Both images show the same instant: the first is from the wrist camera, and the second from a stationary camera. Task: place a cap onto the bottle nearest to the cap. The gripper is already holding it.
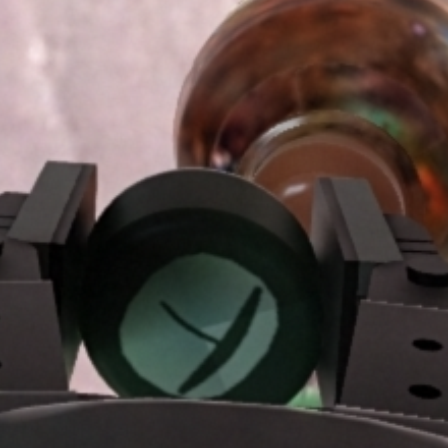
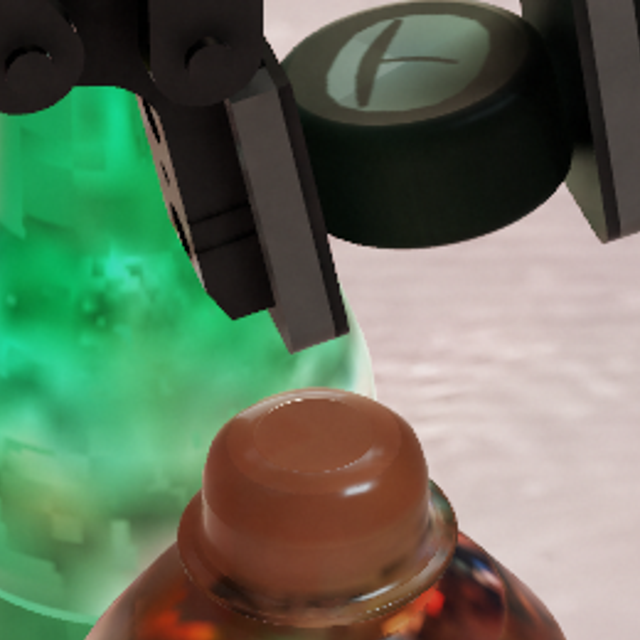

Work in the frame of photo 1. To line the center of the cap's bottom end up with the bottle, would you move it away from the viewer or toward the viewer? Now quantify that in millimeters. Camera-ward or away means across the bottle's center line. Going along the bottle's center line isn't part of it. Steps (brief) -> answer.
Photo 1: leading end at (200, 267), bottle at (319, 234)
Photo 2: leading end at (436, 181), bottle at (313, 435)
Let g be the gap along the axis, d the offset away from photo 1's camera, and s the offset to the right in photo 1
s ≈ -14.5 mm
In photo 1 it looks 8.2 mm out along the axis: 0.34 g + 0.93 d + 0.09 s = 8.2
In photo 2 it looks 27.1 mm out along the axis: 0.79 g + 0.61 d - 0.02 s = 27.1
Solving: g = 36.3 mm, d = -3.0 mm
Answer: Away, 3.0 mm
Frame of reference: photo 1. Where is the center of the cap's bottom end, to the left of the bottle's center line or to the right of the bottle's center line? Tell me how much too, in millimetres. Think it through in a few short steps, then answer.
Leading end at (200, 267), bottle at (319, 234)
Gap along the axis ≈ 36.4 mm
Pushed straight on, it lands at (239, 185)
Its miss has a component of 91.9 px to the left
Scale that way ≈ 6.33 px/mm
Offset = 91.9 / 6.33 = 14.5 mm
Answer: Left, 14.5 mm
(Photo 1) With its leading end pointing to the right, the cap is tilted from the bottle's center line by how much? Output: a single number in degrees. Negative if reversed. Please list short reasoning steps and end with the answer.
Leading end at (200, 267)
10 mm back along its center line: (198, 304)
If it were straight, that would be at (187, 296)
The difference has a component of 13.2 px to the right
At about 8.0 px/mm, that's 13.2 / 8.0 = 1.6 mm
Its back end leans asin(1.6 / 10) = 9° that way, so its leading end points to the left
Answer: -9
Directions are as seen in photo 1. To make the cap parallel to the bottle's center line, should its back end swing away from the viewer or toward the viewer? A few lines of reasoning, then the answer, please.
Leading end at (200, 267)
10 mm back along its center line: (198, 304)
If it were straight, that would be at (187, 296)
The difference has a component of 3.7 px away from the viewer
At about 7.46 px/mm, that's 3.7 / 7.46 = 0.5 mm
Its back end leans asin(0.5 / 10) = 3° that way, so its leading end points toward the viewer
Answer: Toward
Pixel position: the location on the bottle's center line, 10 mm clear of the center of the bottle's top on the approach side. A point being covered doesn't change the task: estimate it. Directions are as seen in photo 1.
(313, 256)
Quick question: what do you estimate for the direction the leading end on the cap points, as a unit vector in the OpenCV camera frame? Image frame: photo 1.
[0.04, -0.24, 0.97]
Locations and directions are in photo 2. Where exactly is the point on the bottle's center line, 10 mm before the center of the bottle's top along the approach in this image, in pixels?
(310, 365)
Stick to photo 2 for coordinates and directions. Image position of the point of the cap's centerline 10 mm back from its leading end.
(419, 105)
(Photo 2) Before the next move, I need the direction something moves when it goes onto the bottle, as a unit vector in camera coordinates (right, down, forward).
[0.00, 0.77, 0.64]
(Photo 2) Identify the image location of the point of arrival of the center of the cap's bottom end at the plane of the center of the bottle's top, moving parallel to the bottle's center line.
(441, 444)
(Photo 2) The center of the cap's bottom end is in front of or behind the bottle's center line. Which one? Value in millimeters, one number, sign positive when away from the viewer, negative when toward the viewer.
-2.5
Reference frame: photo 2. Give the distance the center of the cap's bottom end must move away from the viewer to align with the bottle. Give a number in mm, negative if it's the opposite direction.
2.5
